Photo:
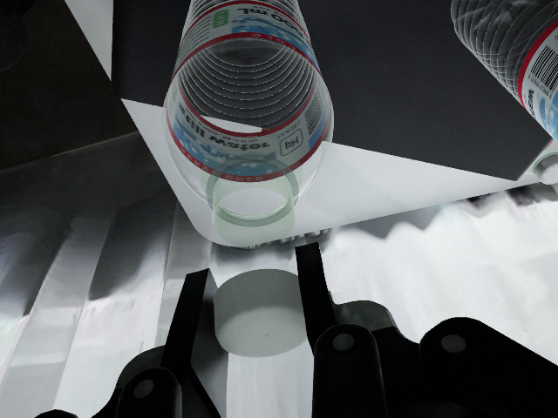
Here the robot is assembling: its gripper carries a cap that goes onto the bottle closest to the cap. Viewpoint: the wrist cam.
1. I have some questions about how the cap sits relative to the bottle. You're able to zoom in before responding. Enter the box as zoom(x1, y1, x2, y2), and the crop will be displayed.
zoom(120, 60, 450, 390)
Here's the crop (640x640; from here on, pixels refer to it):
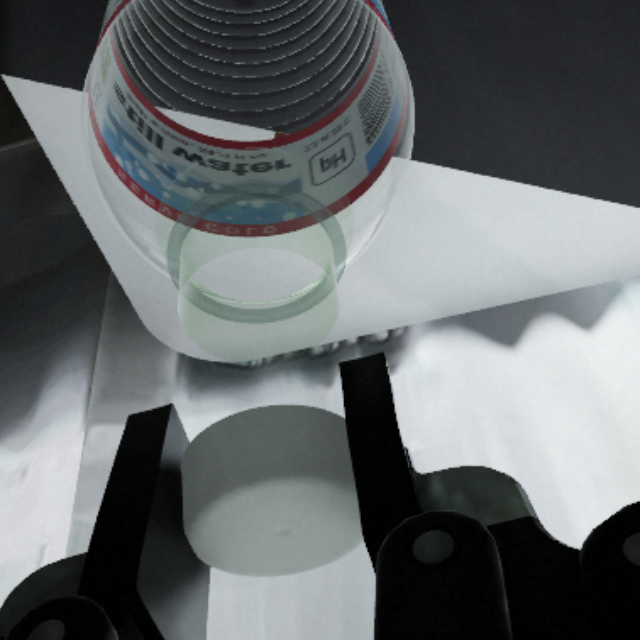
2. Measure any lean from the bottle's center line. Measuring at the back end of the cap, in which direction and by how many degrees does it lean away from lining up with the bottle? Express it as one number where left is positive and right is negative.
-3°
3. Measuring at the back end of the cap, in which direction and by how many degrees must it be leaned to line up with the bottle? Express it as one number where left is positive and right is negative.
+3°
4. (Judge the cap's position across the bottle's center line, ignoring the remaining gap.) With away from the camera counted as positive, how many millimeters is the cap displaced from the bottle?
16.5 mm
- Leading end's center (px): (274, 464)
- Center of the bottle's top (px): (257, 261)
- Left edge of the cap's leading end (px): (180, 474)
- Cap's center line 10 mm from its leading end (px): (281, 524)
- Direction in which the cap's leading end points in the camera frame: [-0.13, -0.68, 0.73]
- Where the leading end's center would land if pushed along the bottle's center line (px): (268, 333)
